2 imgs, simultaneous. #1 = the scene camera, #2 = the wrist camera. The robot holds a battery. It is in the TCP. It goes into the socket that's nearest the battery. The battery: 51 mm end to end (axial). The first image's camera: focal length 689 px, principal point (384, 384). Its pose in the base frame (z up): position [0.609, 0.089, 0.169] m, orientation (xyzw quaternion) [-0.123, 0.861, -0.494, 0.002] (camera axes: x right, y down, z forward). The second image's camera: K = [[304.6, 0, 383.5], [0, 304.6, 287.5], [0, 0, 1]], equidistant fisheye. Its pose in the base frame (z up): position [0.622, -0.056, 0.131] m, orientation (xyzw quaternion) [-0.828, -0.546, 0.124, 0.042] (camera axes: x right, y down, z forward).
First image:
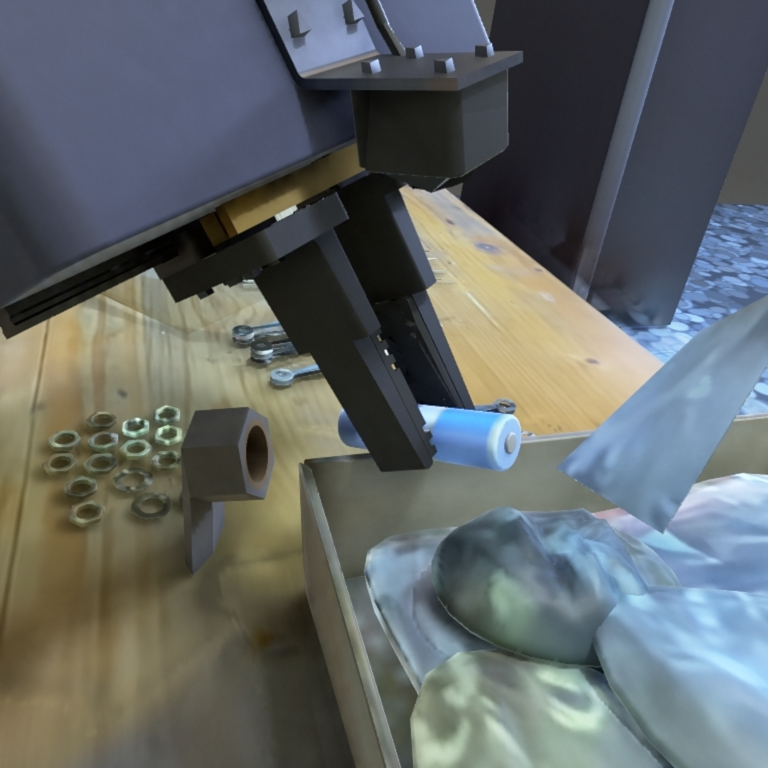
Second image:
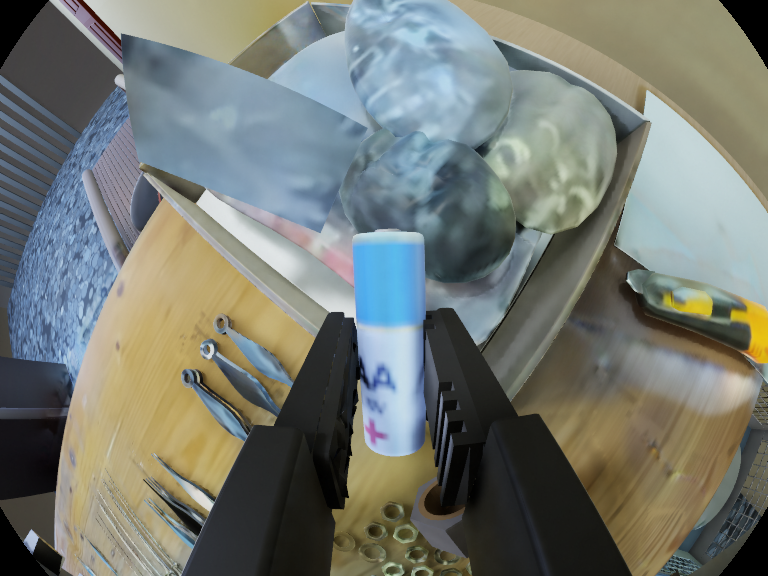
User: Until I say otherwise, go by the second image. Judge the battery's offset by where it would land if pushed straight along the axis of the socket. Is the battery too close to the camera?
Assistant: Yes.

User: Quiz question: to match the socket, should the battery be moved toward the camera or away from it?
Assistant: Away from it

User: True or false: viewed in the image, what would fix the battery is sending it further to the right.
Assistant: True

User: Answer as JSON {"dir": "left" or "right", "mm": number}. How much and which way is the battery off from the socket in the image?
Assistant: {"dir": "left", "mm": 5}

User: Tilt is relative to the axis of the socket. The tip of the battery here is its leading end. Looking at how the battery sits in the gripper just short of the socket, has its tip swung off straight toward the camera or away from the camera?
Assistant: Its tip has swung 12.5° away from the camera.

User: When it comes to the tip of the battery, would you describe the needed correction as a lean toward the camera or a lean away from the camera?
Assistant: Toward

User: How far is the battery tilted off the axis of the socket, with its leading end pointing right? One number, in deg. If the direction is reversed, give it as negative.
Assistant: -24.4

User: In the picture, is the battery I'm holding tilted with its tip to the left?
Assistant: Yes
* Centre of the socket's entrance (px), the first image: (257, 453)
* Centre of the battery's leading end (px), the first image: (352, 422)
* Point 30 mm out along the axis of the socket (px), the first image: (354, 448)
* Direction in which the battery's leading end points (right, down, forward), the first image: [-0.80, -0.08, 0.60]
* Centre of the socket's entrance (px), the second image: (450, 494)
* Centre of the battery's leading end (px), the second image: (395, 441)
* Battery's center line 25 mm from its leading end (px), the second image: (392, 349)
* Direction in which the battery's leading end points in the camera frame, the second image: [0.04, 0.99, 0.13]
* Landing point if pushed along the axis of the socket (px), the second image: (443, 512)
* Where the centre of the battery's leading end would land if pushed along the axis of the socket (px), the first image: (254, 428)
